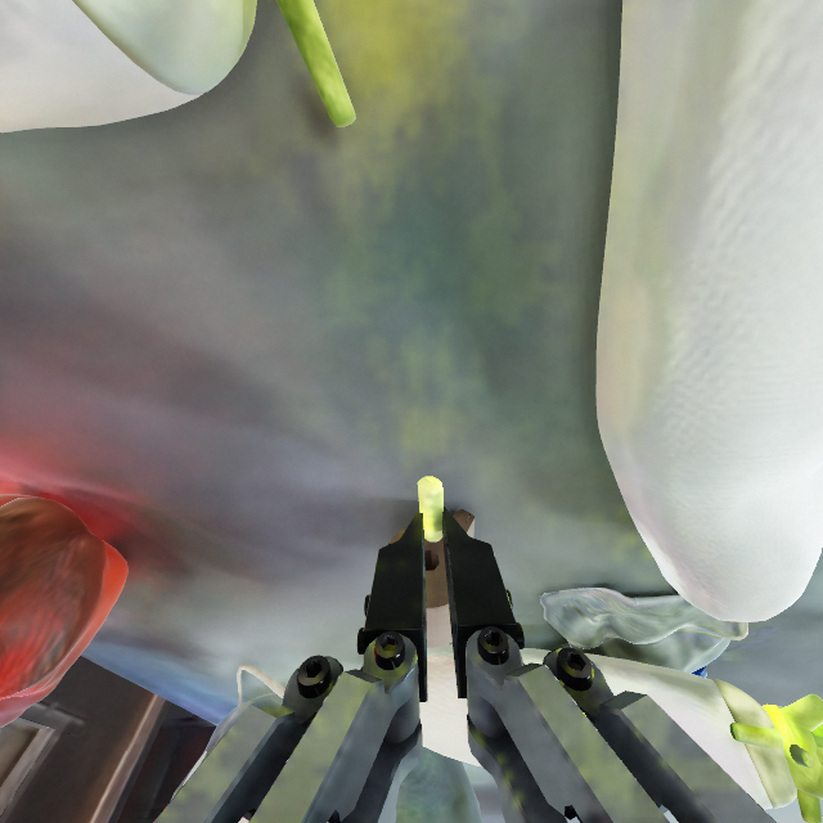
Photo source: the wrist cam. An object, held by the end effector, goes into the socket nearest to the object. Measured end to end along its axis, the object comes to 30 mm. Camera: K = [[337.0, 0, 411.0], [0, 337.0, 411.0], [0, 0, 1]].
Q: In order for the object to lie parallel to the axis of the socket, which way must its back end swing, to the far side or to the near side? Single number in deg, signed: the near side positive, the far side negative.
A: 0.6
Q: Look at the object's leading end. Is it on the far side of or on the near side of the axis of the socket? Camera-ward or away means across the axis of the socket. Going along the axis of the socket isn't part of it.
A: Near side
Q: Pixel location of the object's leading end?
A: [433, 535]
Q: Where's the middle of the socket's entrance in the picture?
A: [428, 560]
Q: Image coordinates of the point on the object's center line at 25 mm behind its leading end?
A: [431, 491]
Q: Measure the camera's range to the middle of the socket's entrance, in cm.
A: 16.6 cm
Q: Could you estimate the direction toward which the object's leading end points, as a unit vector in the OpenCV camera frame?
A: [0.07, 0.82, 0.57]
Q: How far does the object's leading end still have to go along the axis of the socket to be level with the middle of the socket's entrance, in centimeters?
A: 2.66 cm
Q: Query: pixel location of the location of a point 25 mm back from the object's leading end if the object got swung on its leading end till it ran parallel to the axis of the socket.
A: [431, 491]
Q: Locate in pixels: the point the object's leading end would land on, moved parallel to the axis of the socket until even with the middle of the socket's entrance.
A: [434, 572]
